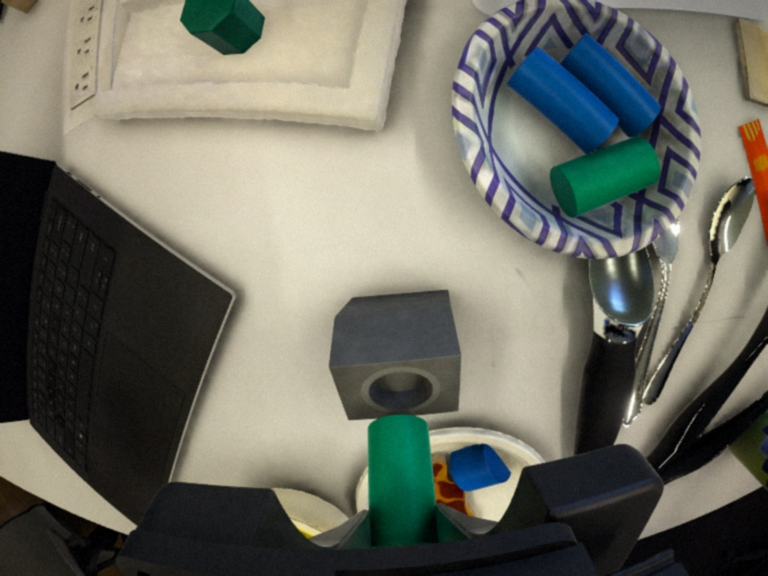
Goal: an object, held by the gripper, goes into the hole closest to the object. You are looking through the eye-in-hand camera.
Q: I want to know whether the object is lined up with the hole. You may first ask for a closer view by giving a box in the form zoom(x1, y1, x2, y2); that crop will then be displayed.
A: zoom(280, 276, 580, 576)
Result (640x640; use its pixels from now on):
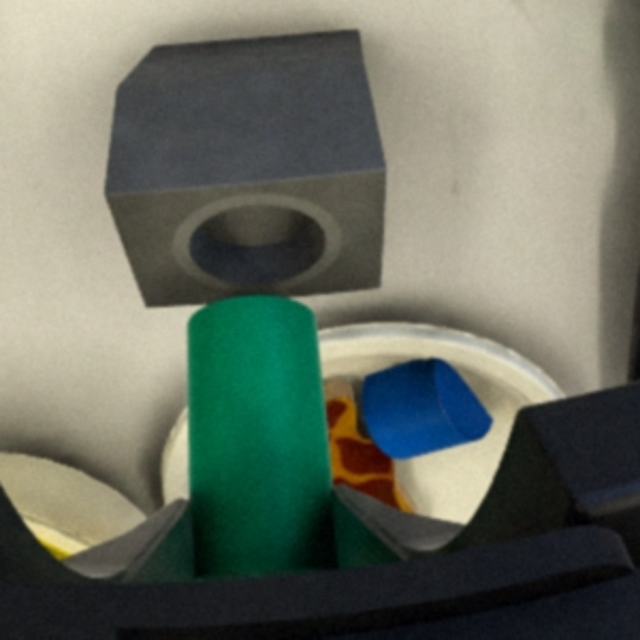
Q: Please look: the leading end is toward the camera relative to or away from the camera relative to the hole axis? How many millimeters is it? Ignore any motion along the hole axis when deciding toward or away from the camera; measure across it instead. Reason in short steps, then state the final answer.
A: Leading end at (251, 323), hole at (257, 247)
Gap along the axis ≈ 13.9 mm
Pushed straight in, it lands at (249, 273)
Its miss has a component of 26.2 px away from the camera
Scale that way ≈ 2.42 px/mm
Offset = 26.2 / 2.42 = 10.8 mm
Answer: away, 10.8 mm
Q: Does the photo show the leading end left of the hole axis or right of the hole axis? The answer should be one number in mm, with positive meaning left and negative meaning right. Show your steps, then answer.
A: Leading end at (251, 323), hole at (257, 247)
Gap along the axis ≈ 13.9 mm
Pushed straight in, it lands at (249, 273)
Its miss has a component of 9.4 px left
Scale that way ≈ 4.31 px/mm
Offset = 9.4 / 4.31 = 2.2 mm
Answer: 2.2
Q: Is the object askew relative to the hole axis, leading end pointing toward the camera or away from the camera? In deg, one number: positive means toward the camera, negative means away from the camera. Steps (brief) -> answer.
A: If it were straight, the object would be seen about 60° from end-on
It's seen about 64° from end-on
Its rear end leans 64 - 60 = 4° away from the camera, so its leading end points toward the camera
Answer: 4
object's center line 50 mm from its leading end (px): (263, 538)
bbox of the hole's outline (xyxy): [188, 204, 326, 284]
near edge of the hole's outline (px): (255, 204)
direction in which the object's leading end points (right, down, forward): [-0.03, -0.69, 0.73]
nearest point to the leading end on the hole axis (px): (260, 298)
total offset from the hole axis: 11.1 mm
